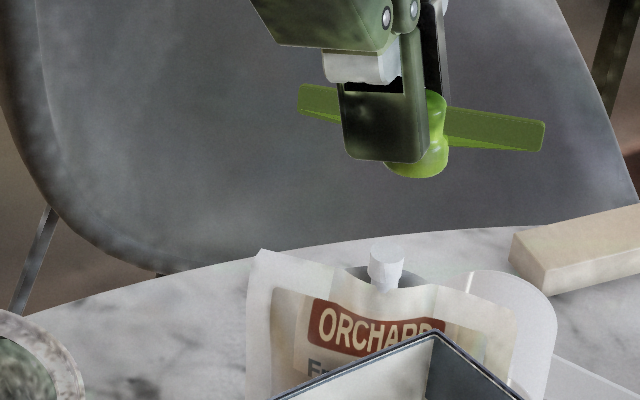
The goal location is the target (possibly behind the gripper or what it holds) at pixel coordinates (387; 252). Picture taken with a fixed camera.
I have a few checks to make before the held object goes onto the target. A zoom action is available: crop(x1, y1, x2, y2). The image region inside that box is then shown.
crop(300, 140, 510, 350)
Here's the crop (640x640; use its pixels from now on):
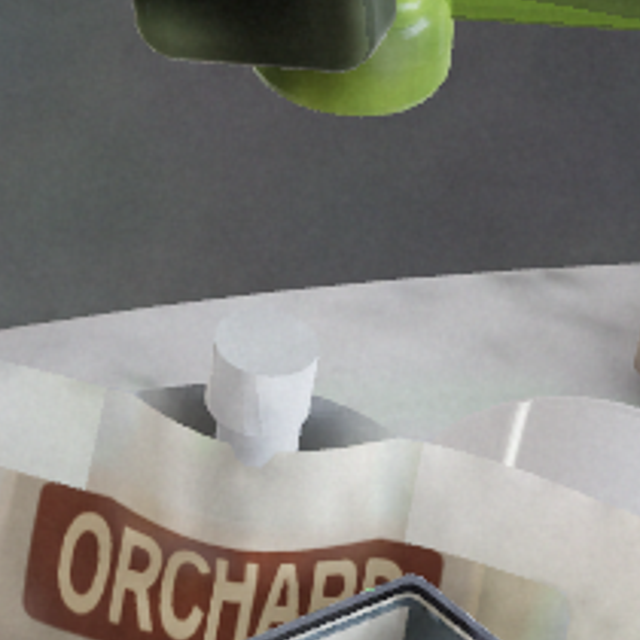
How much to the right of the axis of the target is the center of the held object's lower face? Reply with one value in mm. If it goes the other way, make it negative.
3
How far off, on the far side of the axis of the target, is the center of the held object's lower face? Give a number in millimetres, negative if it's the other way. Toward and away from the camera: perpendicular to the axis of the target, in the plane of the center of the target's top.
-3
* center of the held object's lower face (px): (343, 74)
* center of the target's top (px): (267, 341)
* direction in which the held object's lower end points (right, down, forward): [-0.09, 0.81, 0.57]
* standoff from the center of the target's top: 34 mm
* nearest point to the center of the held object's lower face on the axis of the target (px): (313, 52)
